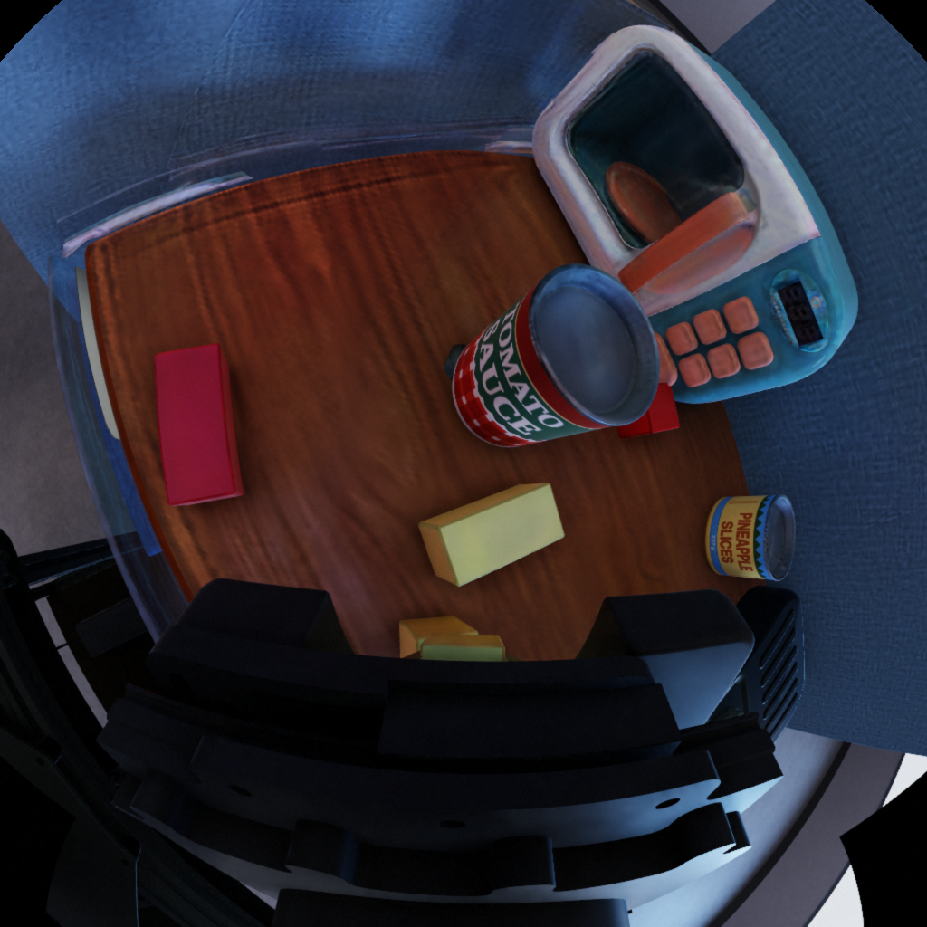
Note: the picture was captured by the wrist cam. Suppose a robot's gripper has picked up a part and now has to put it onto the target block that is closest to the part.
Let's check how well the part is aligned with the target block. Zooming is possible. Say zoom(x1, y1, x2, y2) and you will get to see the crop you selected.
zoom(370, 590, 510, 730)
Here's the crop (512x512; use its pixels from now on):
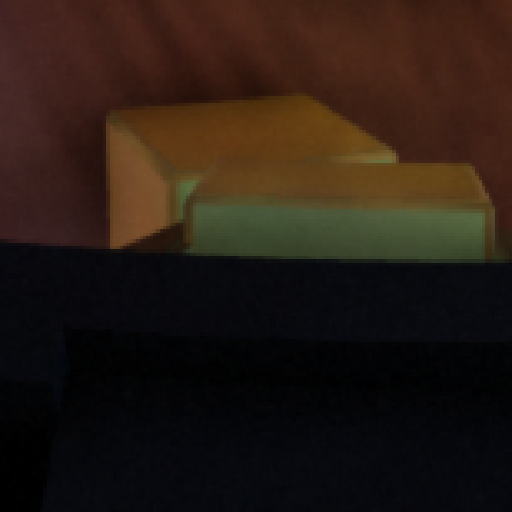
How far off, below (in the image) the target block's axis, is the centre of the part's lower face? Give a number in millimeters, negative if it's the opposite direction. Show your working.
Leading end at (342,289), target block at (288,273)
Gap along the axis ≈ 16.3 mm
Pushed straight on, it lands at (289,242)
Its miss has a component of 30.9 px toward the top of the picture
Scale that way ≈ 7.47 px/mm
Offset = 30.9 / 7.47 = 4.1 mm
=> -4.1
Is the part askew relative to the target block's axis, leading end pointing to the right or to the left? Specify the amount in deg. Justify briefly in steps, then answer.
Leading end at (342,289)
10 mm back along its center line: (342,310)
If it were straight, that would be at (380,322)
The difference has a component of 34.7 px to the left
At about 8.88 px/mm, that's 34.7 / 8.88 = 3.9 mm
Its back end leans asin(3.9 / 10) = 23° that way, so its leading end points to the right
=> Right, 23°
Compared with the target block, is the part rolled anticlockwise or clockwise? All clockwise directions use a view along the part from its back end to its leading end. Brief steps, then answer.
Across its leading end, its midline runs from (211,285) to (473,290)
Matched to the target block, that would run from (212,291) to (473,284)
So it's rolled about 3° clockwise
=> Clockwise
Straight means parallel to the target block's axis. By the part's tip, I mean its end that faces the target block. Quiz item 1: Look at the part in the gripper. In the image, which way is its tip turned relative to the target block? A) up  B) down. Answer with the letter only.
B
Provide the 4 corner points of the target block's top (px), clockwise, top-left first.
(168,173), (401,147), (398,360), (172,396)
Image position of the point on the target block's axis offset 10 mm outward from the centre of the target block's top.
(319,303)
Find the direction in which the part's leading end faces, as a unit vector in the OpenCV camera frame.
[0.00, 0.26, 0.97]
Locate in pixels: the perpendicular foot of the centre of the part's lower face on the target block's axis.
(341,322)
